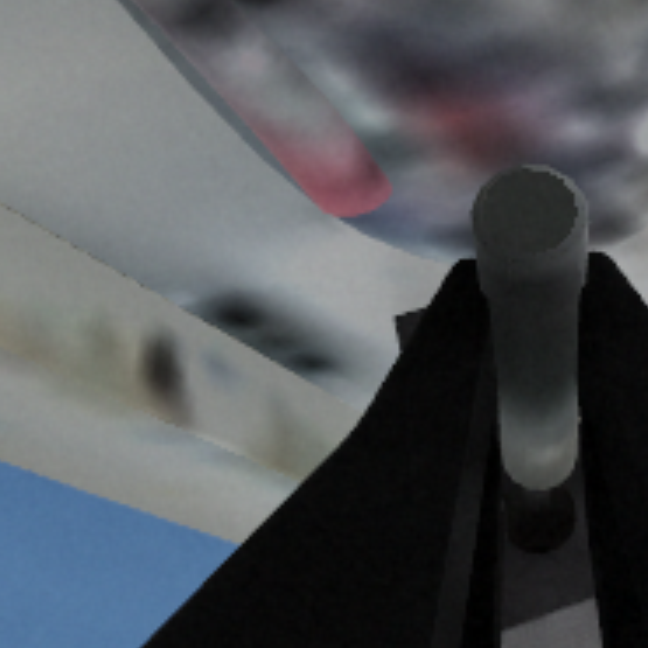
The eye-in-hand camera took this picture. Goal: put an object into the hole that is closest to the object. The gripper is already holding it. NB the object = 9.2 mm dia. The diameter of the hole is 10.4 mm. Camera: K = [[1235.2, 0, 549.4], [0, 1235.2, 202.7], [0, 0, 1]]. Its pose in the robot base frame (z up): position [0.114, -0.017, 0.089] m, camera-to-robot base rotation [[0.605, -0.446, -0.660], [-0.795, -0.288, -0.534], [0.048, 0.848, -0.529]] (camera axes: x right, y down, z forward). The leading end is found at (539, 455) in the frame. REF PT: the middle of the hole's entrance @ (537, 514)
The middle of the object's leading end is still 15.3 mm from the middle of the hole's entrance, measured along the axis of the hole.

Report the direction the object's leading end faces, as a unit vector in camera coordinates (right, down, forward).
[0.00, 0.47, 0.88]
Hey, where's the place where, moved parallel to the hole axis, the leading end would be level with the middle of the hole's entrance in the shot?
(539, 496)
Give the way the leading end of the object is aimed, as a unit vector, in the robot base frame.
[-0.79, -0.61, -0.07]
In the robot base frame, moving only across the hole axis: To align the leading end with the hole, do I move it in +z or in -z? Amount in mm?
2.5 mm +z
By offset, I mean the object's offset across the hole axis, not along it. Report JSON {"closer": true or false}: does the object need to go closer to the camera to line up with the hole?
{"closer": true}
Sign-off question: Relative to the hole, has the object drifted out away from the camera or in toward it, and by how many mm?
Out away from the camera, 2.5 mm
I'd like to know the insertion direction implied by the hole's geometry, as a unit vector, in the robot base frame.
[-0.80, -0.60, 0.00]
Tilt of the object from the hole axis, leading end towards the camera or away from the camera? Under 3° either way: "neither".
away
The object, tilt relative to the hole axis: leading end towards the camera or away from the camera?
away
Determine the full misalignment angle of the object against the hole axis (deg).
4.2
